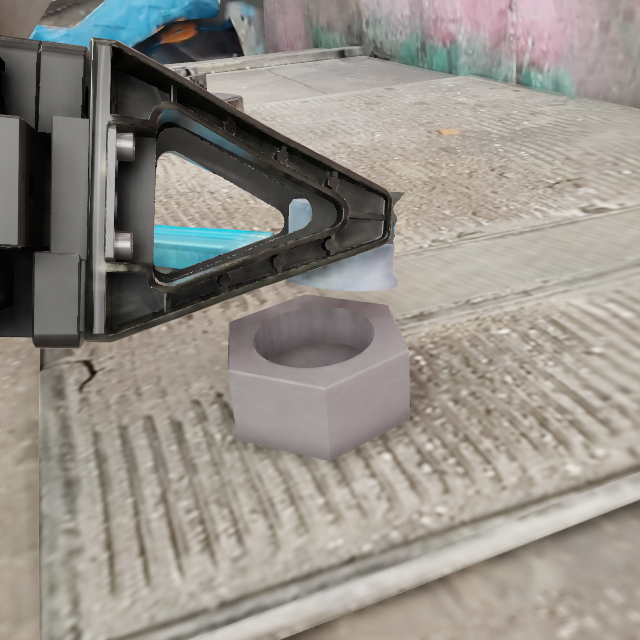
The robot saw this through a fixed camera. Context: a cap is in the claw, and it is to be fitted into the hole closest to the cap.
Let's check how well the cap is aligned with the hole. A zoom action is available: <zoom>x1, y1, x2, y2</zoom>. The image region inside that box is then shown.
<zoom>190, 160, 470, 440</zoom>
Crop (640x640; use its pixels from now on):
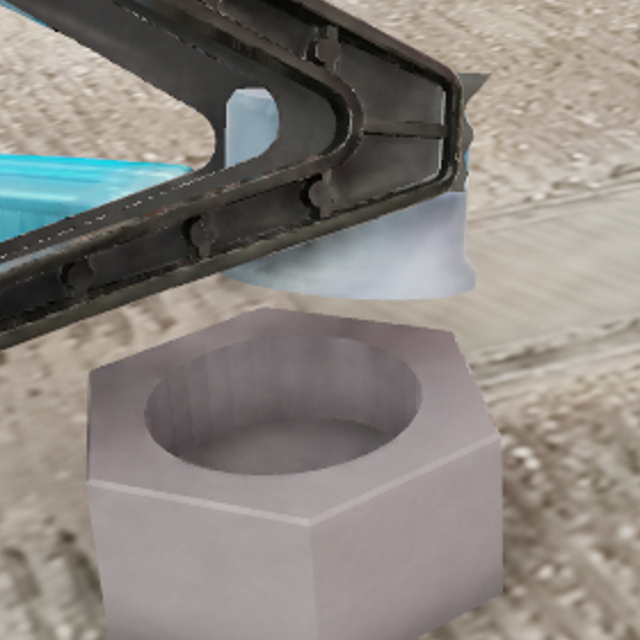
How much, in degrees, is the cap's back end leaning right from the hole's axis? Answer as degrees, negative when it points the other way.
8
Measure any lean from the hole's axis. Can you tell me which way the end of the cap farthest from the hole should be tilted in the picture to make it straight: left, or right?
Left
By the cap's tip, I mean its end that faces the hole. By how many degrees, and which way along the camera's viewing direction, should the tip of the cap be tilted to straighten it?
14° away from the camera
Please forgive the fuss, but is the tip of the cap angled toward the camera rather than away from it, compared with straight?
Yes
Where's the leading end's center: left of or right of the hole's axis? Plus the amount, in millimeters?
Right, 8.7 mm
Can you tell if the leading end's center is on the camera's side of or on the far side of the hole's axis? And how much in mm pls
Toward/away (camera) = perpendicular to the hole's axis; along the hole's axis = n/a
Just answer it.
Far side, 6.7 mm
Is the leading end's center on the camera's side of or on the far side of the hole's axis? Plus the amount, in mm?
Far side, 6.7 mm
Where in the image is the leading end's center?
[344, 273]
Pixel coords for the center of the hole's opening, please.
[283, 399]
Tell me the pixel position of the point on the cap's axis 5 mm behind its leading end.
[347, 233]
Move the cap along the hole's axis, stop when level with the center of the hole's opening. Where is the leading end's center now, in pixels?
[349, 369]
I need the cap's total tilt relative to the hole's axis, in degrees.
16°
